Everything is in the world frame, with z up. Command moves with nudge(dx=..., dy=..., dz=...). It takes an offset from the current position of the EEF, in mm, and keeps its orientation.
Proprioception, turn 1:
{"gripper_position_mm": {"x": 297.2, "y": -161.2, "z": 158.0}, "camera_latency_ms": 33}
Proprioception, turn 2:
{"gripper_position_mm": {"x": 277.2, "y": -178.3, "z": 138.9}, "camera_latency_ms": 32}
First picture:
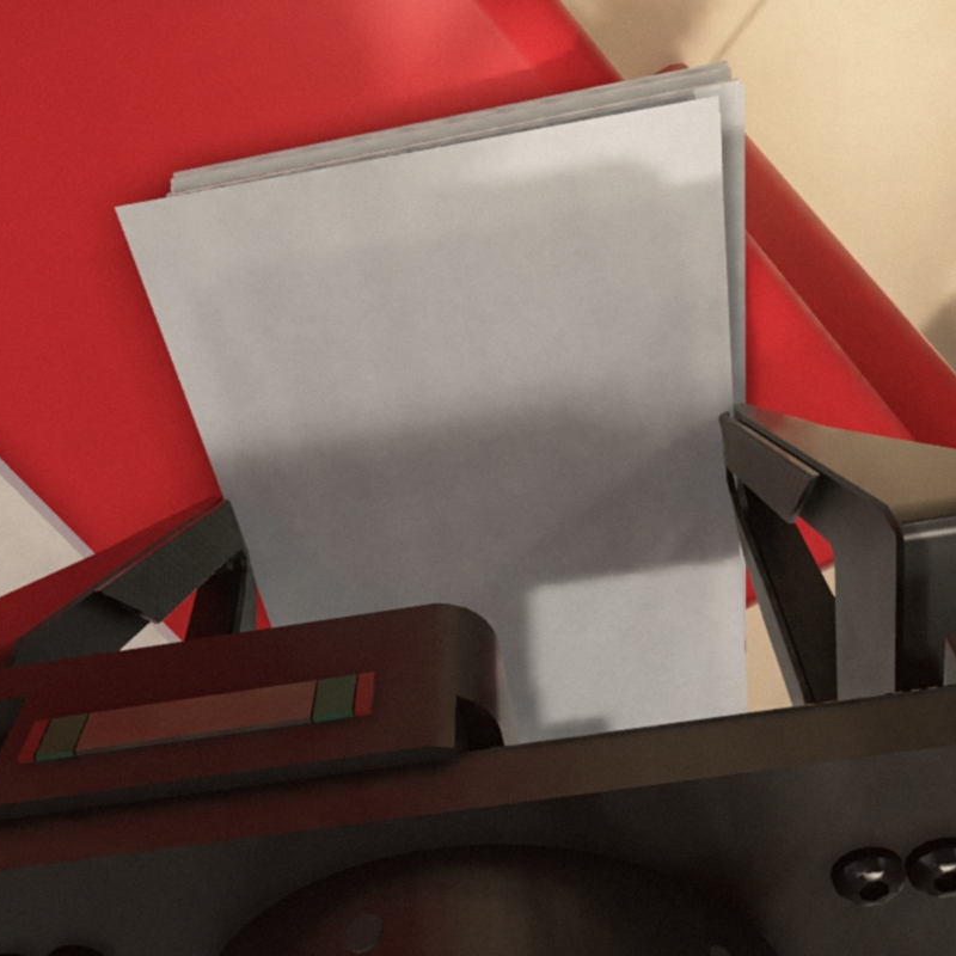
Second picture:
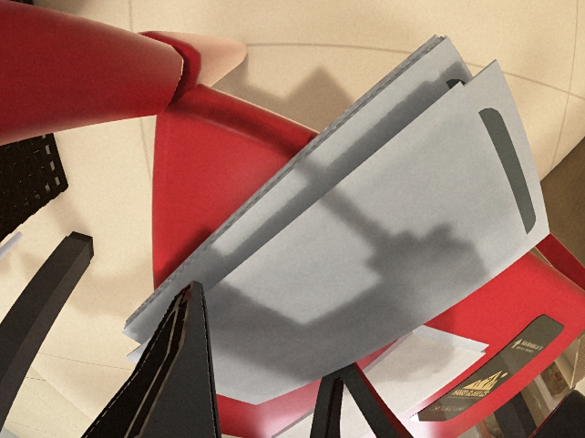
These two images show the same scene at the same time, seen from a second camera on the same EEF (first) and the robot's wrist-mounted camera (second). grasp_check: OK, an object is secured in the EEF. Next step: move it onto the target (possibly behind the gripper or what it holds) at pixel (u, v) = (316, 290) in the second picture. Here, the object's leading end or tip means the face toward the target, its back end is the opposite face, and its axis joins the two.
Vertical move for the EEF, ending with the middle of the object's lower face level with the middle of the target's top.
nudge(dx=0.0, dy=0.0, dz=-8.8)

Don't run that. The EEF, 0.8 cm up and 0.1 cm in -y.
nudge(dx=0.0, dy=-1.0, dz=8.0)

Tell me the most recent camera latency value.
32 ms

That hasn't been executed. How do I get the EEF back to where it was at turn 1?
nudge(dx=20.0, dy=17.1, dz=19.1)
